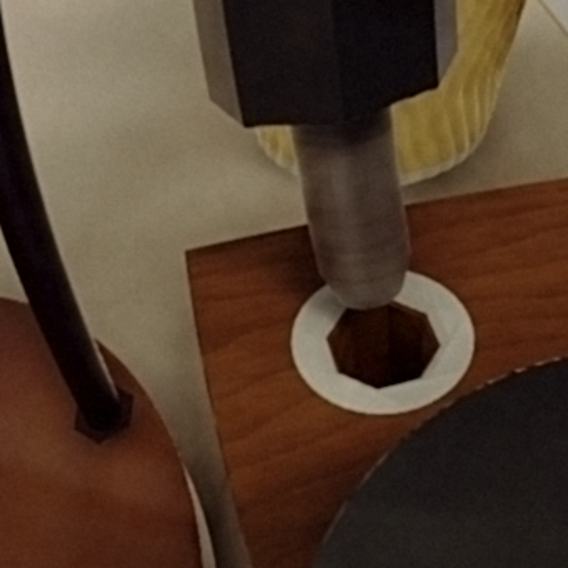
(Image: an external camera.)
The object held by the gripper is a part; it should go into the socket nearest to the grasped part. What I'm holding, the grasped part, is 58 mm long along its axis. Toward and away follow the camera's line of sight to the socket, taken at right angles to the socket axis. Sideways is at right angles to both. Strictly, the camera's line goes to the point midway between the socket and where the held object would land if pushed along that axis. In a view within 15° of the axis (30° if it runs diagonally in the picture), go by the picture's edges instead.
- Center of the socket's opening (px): (382, 335)
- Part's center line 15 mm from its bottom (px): (347, 162)
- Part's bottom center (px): (370, 289)
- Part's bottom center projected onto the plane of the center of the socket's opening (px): (371, 314)

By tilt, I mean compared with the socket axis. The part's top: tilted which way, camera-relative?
Away from the camera.

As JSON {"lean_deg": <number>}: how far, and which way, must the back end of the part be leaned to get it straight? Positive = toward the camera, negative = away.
{"lean_deg": 11}

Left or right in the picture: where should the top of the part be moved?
Right

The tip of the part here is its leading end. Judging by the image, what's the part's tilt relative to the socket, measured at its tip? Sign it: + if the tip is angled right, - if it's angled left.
9°

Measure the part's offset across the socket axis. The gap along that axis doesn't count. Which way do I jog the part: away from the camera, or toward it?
toward

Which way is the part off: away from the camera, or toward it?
away
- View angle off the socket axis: 40 degrees
